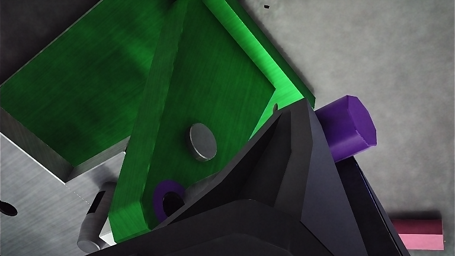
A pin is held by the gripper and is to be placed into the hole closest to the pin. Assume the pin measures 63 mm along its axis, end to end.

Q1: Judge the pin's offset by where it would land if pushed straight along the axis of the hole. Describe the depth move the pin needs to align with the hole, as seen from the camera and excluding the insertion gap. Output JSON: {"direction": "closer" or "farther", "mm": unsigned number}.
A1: {"direction": "closer", "mm": 4.7}
